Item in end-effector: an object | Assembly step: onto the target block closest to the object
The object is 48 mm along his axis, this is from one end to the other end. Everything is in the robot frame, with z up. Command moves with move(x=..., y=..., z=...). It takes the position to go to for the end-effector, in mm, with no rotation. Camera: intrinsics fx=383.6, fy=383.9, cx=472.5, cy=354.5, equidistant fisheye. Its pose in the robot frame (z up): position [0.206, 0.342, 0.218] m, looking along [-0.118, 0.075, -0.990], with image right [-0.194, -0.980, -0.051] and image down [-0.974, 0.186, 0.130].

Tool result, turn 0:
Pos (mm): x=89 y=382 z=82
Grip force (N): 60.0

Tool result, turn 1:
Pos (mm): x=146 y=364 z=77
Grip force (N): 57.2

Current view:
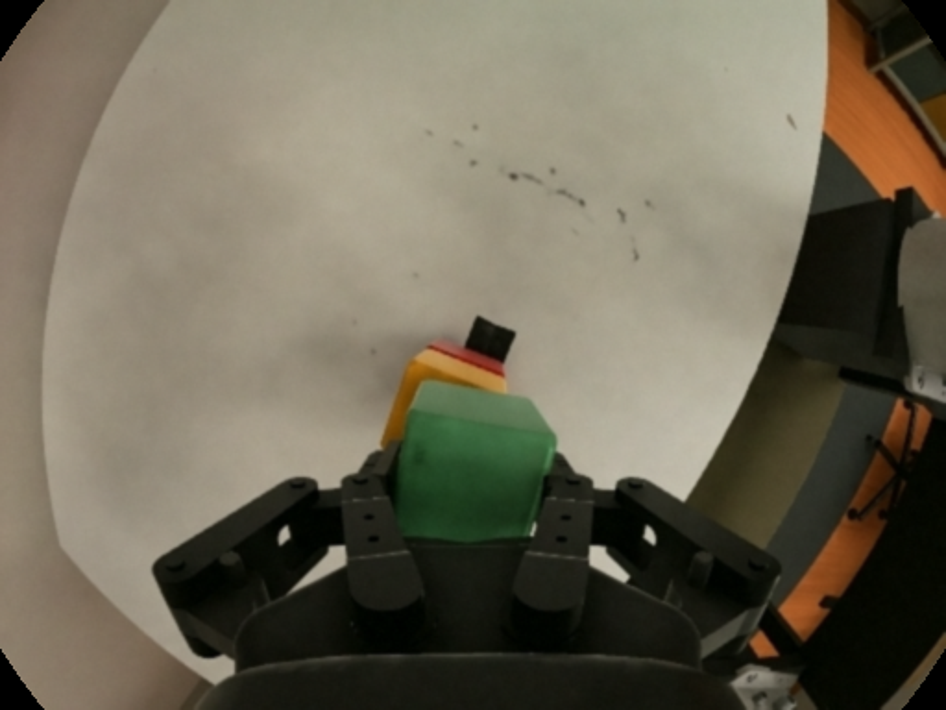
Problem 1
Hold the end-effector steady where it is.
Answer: move(x=146, y=364, z=77)
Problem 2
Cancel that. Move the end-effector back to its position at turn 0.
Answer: move(x=89, y=382, z=82)
